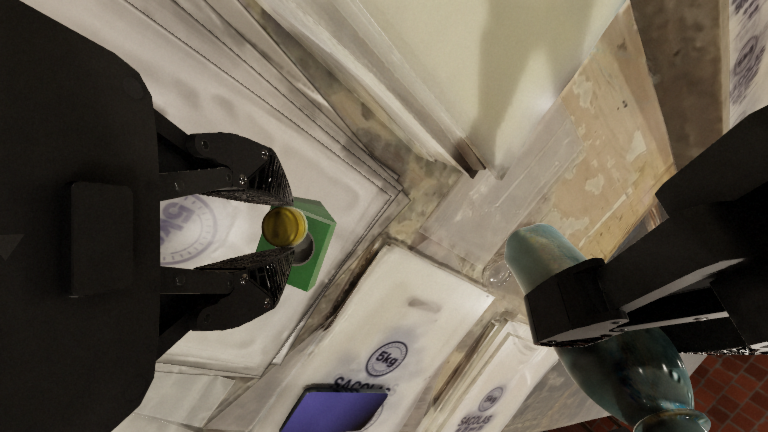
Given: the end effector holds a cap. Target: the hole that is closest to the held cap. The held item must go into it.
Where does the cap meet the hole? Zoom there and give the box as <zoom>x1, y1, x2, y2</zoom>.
<zoom>240, 170, 370, 300</zoom>
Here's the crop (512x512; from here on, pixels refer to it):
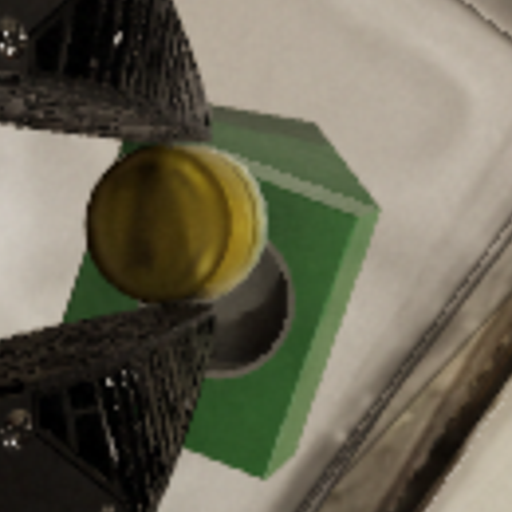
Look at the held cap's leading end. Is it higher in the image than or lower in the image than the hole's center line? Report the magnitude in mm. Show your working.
Leading end at (193, 223), hole at (216, 298)
Gap along the axis ≈ 13.8 mm
Pushed straight in, it lands at (223, 217)
Its miss has a component of 75.7 px toward the top of the picture
Scale that way ≈ 5.13 px/mm
Offset = 75.7 / 5.13 = 14.8 mm
=> Higher, 14.8 mm
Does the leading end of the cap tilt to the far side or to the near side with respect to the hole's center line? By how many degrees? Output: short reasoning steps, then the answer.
Leading end at (193, 223)
10 mm back along its center line: (167, 224)
If it were straight, that would be at (169, 229)
The difference has a component of 0.6 px to the far side
At about 5.55 px/mm, that's 0.6 / 5.55 = 0.1 mm
Its back end leans asin(0.1 / 10) = 1° that way, so its leading end points to the near side
=> Near side, 1°
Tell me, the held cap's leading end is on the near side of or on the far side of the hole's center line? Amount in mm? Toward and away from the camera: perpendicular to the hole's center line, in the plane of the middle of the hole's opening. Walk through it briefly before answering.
Leading end at (193, 223), hole at (216, 298)
Gap along the axis ≈ 13.8 mm
Pushed straight in, it lands at (223, 217)
Its miss has a component of 31.3 px to the near side
Scale that way ≈ 4.94 px/mm
Offset = 31.3 / 4.94 = 6.3 mm
=> Near side, 6.3 mm
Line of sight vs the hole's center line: 24°
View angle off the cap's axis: 26°
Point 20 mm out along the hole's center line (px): (170, 316)
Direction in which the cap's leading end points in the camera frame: [0.12, 0.03, 0.99]
